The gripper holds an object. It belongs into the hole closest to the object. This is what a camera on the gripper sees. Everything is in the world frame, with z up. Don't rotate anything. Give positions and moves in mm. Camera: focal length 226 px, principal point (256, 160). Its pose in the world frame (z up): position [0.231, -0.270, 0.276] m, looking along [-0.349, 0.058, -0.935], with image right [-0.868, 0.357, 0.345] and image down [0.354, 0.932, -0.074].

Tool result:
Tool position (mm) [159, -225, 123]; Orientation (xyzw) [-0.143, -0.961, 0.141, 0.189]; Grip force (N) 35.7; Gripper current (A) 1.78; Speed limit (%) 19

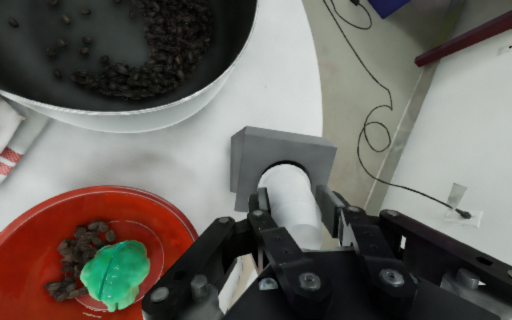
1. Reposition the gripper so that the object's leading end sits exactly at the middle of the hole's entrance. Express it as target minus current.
[-3, -2, -1]
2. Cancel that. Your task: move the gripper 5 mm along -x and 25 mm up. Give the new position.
[154, -225, 148]
